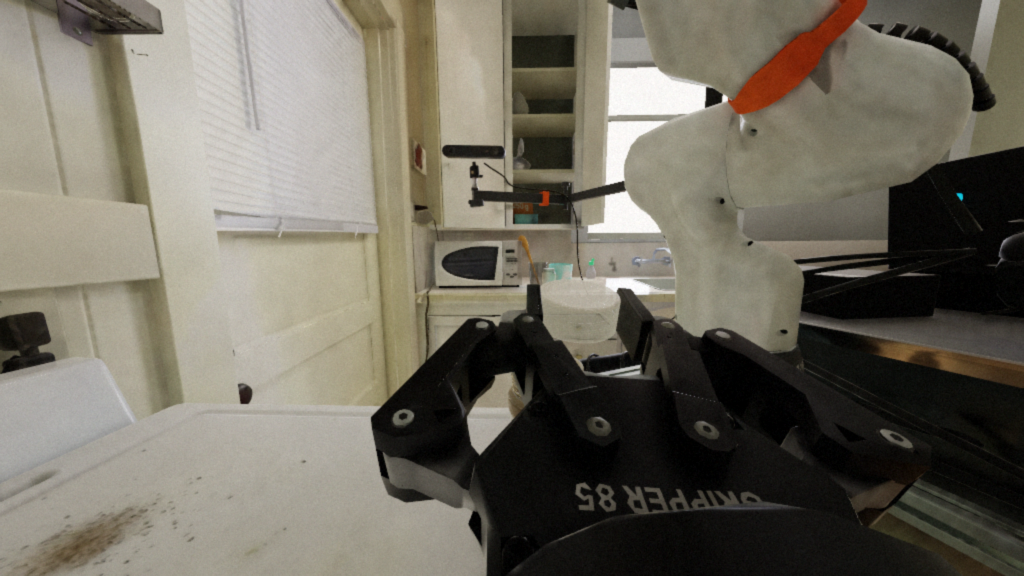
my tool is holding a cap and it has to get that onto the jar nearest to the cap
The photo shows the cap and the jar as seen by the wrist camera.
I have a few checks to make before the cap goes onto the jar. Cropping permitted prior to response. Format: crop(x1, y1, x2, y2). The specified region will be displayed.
crop(480, 230, 670, 420)
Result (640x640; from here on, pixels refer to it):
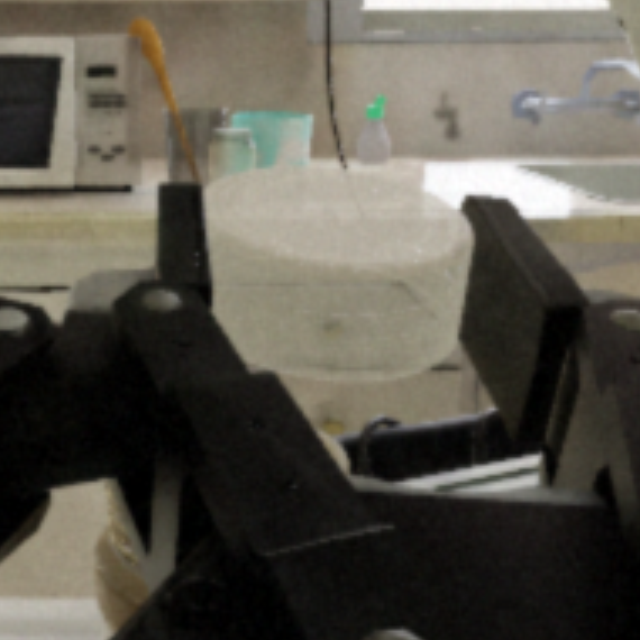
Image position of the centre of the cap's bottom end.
[319, 311]
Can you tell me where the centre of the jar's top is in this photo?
[226, 451]
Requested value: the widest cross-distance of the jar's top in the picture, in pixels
241 px
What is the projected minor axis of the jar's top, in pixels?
92 px
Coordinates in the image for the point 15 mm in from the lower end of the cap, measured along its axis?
[329, 228]
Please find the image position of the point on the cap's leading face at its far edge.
[316, 257]
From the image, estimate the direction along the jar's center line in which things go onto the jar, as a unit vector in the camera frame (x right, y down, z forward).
[0.02, 0.99, 0.14]
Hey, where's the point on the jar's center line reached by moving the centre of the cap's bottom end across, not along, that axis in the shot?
[225, 319]
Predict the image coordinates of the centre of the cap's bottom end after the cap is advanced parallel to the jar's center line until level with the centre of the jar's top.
[318, 440]
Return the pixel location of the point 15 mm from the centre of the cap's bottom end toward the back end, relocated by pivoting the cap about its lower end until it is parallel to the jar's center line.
[319, 222]
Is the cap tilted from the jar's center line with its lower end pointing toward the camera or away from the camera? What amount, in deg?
away, 12.9 degrees
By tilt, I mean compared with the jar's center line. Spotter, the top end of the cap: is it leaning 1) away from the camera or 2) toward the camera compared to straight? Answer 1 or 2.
2
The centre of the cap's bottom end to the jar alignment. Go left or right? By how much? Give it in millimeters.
left, 15.1 mm
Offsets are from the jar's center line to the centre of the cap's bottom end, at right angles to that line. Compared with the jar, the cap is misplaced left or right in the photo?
Right
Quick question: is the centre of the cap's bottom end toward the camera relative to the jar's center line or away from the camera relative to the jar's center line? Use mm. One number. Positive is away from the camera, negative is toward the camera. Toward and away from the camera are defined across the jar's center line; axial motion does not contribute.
6.2
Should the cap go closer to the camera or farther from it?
Closer
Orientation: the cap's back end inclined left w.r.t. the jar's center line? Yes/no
no
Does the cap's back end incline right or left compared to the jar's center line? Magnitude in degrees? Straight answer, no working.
right, 5.2 degrees
